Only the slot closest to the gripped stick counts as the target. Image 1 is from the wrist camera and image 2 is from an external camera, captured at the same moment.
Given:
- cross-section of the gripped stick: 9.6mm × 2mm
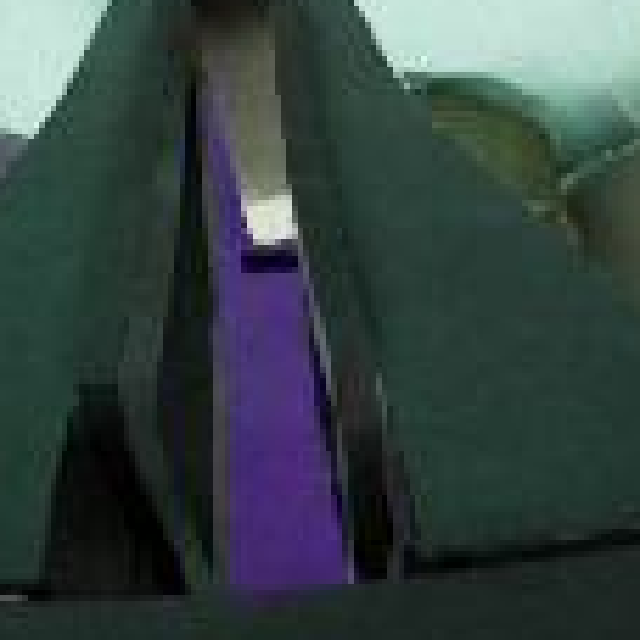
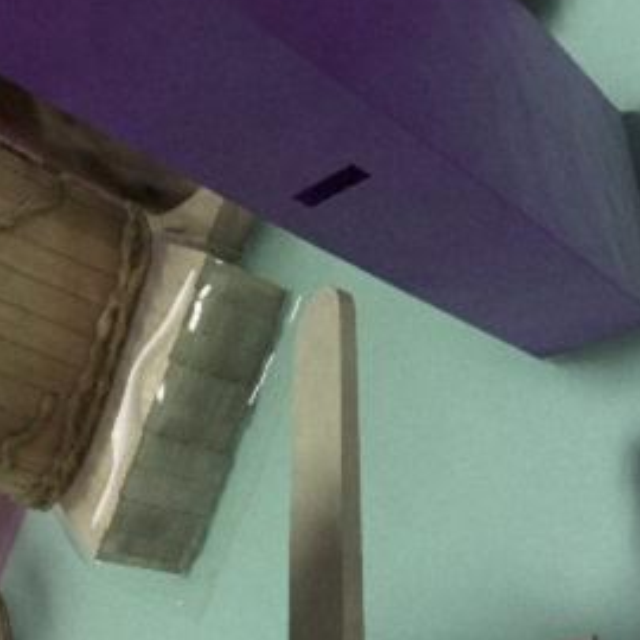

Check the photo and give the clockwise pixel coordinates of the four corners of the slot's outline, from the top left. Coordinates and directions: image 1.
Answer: (242, 253), (305, 252), (306, 270), (243, 270)
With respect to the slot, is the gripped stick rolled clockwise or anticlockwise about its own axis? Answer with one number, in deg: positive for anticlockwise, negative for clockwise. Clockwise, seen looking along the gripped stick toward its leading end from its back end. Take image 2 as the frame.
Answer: 13
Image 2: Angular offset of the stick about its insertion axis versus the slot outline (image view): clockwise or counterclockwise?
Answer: counterclockwise
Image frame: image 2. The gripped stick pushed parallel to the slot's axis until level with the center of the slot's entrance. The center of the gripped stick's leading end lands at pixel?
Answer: (332, 186)
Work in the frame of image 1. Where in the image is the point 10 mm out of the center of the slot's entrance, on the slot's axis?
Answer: (280, 243)
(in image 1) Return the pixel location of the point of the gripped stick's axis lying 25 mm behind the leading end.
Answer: (272, 187)
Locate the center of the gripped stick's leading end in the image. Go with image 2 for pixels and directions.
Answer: (324, 293)
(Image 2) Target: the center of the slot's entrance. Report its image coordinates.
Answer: (330, 186)
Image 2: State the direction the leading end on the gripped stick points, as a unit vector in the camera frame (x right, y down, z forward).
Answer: [-0.02, -0.73, 0.68]
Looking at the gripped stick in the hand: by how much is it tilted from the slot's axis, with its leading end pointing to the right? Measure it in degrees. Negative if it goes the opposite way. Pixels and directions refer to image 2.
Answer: -3
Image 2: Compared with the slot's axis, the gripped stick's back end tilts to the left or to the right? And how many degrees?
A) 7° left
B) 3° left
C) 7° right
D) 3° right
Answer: D
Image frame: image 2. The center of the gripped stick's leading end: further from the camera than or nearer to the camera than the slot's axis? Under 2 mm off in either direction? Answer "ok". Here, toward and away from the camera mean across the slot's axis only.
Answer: ok
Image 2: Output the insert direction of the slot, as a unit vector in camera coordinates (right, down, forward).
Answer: [0.04, -0.83, 0.56]
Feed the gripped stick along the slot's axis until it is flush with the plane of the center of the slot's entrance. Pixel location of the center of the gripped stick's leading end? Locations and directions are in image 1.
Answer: (273, 261)
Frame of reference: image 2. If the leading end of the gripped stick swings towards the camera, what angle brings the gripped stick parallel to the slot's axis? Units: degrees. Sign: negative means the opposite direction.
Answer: 9
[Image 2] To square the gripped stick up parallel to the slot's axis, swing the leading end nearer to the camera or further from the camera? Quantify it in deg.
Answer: 9° nearer
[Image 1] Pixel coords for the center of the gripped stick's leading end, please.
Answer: (281, 233)
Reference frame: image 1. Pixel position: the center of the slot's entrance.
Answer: (274, 261)
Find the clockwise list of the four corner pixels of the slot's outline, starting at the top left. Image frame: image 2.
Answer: (291, 197), (352, 163), (371, 176), (310, 208)
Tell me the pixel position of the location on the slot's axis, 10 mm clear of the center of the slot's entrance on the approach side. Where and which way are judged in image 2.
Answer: (324, 258)
